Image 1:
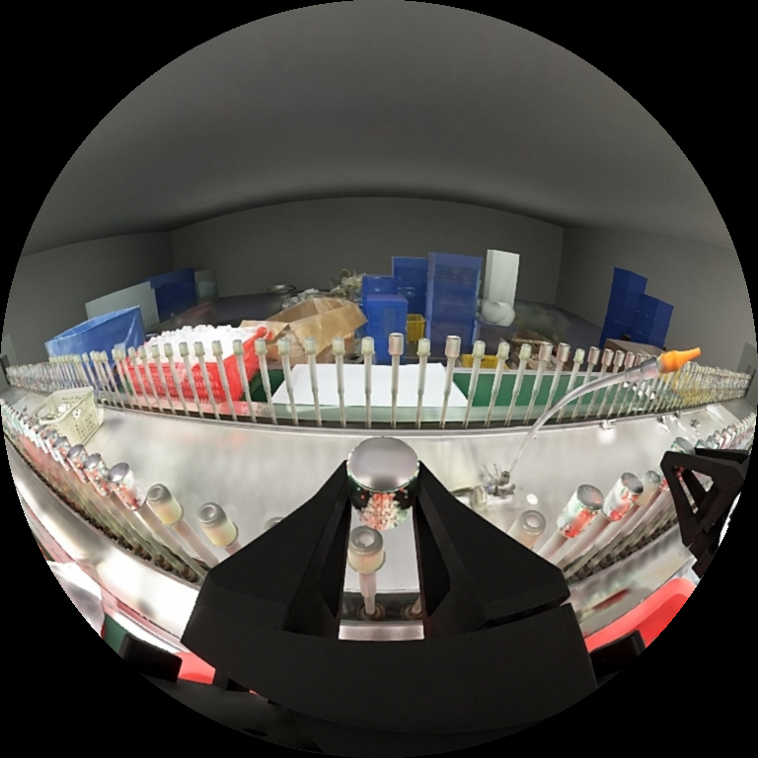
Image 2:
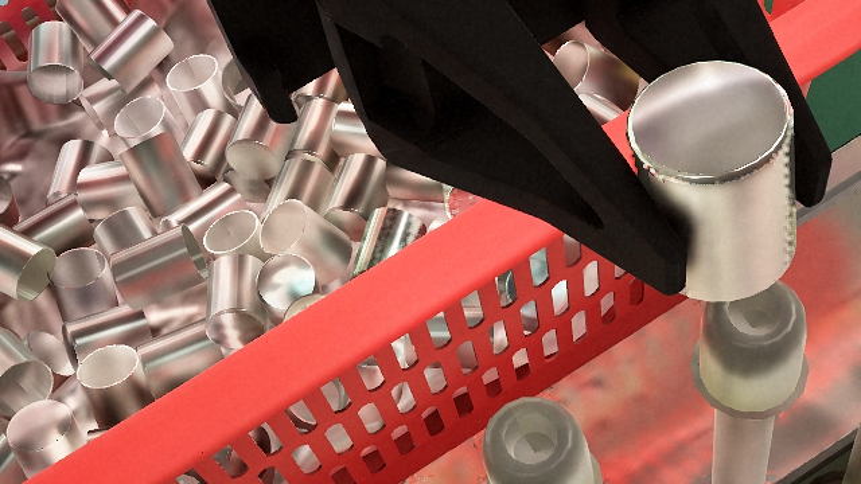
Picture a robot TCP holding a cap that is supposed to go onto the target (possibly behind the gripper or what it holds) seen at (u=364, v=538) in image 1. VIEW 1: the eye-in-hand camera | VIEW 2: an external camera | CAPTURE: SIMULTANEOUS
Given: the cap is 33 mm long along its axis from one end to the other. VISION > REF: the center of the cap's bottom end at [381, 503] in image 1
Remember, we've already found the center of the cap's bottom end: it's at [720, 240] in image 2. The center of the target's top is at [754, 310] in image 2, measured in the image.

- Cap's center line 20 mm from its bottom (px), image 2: [712, 166]
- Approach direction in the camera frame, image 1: [-0.01, 0.88, 0.47]
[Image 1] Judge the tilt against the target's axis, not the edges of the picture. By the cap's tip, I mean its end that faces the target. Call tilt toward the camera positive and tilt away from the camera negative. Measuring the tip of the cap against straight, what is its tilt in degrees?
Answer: -7°
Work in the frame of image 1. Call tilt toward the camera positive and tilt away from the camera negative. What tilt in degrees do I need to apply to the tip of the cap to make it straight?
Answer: +7°
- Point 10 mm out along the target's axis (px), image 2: [756, 285]
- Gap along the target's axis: 34.9 mm
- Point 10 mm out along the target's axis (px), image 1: [364, 529]
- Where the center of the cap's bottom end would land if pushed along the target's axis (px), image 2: [718, 332]
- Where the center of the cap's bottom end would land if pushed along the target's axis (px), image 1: [380, 538]
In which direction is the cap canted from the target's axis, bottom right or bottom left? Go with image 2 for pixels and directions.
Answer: Right
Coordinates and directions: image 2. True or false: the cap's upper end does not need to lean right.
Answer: false
